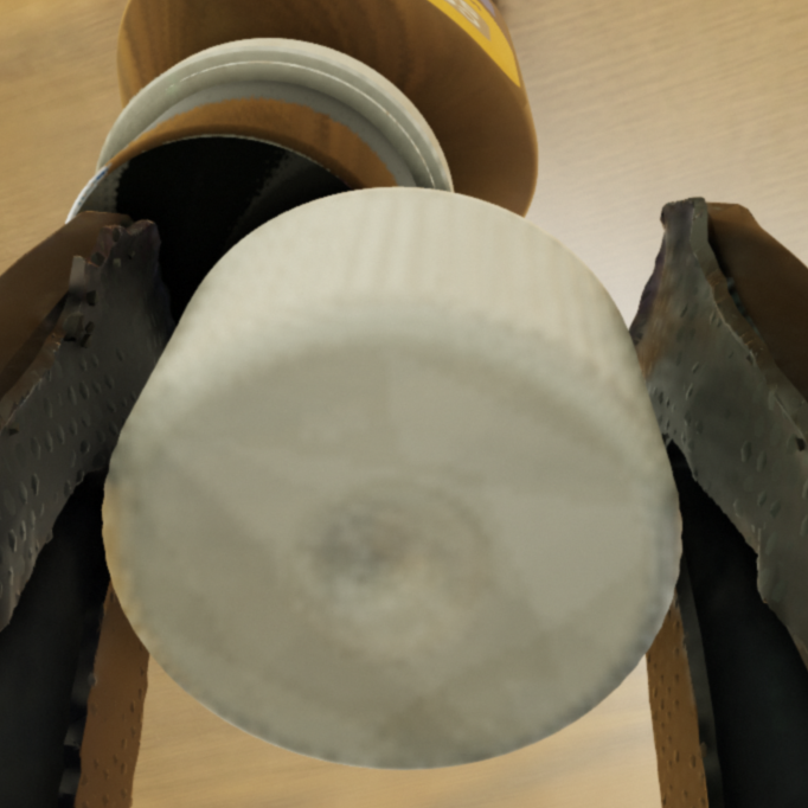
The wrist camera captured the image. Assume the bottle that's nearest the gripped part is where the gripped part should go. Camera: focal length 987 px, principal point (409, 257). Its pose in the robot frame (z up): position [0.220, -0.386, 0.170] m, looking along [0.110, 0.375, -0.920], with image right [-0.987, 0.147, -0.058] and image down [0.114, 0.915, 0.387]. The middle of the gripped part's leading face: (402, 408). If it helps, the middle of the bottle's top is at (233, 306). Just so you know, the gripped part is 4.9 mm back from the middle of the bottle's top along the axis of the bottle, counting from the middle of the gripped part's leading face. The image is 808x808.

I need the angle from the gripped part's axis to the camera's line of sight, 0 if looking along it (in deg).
32
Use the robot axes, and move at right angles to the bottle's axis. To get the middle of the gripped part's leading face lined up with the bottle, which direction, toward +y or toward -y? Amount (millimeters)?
6.3 mm -y
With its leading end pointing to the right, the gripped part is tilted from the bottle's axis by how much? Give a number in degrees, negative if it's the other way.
-1
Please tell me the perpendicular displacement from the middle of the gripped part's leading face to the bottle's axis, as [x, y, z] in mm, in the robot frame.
[11.1, -6.3, 0.0]
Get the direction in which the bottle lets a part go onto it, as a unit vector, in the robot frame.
[0.00, 0.00, -1.00]
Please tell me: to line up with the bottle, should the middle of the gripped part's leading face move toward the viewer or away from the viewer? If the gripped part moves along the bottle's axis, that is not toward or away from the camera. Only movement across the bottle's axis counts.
toward
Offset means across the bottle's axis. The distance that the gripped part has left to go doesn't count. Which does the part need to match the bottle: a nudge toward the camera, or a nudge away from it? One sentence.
It needs a nudge toward the camera.
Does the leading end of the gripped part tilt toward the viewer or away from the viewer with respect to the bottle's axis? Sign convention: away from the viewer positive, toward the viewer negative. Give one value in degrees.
0
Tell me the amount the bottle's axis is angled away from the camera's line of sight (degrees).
29
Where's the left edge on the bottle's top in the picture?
(51, 252)
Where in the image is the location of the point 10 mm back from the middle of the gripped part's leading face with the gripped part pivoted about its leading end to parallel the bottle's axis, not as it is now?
(391, 503)
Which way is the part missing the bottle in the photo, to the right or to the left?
It's missing it to the right.
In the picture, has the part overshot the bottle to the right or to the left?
It has overshot to the right.
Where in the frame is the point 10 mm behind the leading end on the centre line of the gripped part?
(393, 503)
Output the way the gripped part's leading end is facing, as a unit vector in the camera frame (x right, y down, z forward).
[0.04, -0.39, 0.92]
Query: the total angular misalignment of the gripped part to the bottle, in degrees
1
